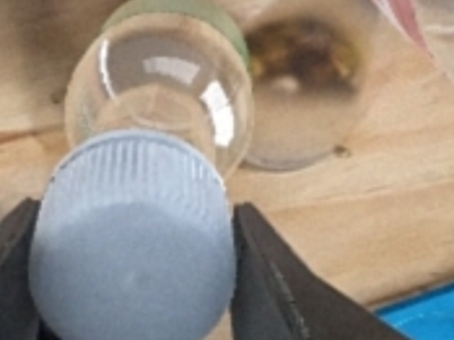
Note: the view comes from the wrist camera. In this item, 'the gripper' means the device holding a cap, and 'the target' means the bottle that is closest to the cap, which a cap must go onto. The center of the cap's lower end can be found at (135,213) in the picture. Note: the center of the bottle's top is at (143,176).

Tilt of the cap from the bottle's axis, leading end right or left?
left
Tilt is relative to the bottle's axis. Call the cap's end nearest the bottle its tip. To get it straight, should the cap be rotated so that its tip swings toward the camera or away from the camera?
Away from the camera
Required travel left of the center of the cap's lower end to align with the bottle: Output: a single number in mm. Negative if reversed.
0.1
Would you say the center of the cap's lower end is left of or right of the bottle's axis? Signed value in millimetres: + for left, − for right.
-0.1
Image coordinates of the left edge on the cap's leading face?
(44,196)
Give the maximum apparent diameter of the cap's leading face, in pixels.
185 px
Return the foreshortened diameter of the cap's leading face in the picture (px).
162 px
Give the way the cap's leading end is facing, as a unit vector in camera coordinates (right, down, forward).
[0.02, -0.24, 0.97]
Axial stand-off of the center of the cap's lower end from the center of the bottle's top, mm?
18.0 mm
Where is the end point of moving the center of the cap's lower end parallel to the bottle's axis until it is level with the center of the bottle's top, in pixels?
(143,176)
